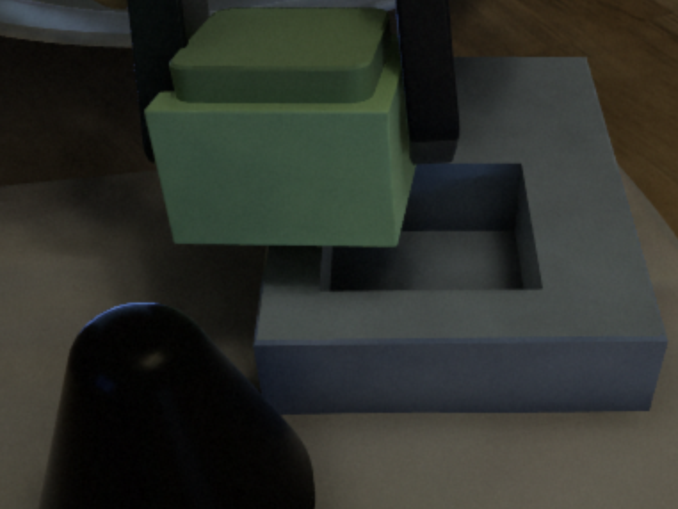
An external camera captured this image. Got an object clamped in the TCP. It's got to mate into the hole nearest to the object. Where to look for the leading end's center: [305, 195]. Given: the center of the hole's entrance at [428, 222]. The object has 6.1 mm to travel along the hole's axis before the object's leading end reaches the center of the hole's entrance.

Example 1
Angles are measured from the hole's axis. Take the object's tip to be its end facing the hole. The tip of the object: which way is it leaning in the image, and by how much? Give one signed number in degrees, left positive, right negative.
-2°
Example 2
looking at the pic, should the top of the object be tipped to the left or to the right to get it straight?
right
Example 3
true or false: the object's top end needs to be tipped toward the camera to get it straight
true
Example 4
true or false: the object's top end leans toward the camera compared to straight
false
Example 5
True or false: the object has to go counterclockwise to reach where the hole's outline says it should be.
True.
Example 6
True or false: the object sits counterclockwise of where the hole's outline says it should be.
False.
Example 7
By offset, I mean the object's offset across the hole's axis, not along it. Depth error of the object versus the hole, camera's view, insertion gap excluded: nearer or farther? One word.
nearer
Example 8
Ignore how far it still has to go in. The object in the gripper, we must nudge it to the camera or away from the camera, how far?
Away from the camera, 0.8 mm.
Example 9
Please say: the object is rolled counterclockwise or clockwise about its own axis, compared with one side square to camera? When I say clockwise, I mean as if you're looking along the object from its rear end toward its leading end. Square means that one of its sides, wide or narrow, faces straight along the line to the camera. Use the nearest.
Clockwise
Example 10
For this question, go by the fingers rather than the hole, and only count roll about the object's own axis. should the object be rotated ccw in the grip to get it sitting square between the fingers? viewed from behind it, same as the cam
yes
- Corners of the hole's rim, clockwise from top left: [328, 163], [521, 163], [543, 289], [319, 291]
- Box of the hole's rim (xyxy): [319, 163, 543, 291]
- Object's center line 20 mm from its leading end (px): [289, 63]
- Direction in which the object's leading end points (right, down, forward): [0.02, 0.78, 0.62]
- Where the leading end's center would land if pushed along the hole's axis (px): [309, 228]
